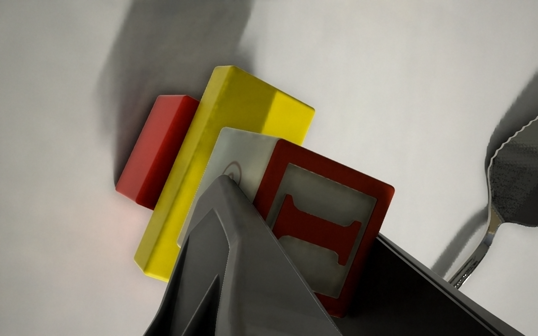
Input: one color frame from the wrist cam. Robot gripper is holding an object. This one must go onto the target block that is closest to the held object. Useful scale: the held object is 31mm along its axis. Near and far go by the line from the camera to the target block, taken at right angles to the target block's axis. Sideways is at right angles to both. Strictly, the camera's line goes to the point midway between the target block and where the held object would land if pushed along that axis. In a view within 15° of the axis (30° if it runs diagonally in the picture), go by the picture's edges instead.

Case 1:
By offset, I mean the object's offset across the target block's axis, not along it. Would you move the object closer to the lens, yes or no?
No

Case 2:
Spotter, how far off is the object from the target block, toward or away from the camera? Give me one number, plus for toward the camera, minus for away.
+2.2 mm

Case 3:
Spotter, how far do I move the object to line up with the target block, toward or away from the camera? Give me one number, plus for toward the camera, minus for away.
-2.2 mm

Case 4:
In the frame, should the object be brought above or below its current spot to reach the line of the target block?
Above

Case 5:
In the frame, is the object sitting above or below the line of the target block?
Below

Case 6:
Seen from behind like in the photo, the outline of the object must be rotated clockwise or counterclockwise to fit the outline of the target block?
clockwise

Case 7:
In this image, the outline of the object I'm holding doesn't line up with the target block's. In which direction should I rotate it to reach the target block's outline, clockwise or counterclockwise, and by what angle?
Clockwise, 2°.

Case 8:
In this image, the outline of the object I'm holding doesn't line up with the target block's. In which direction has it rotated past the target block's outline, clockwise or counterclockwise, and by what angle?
Counterclockwise, 2°.
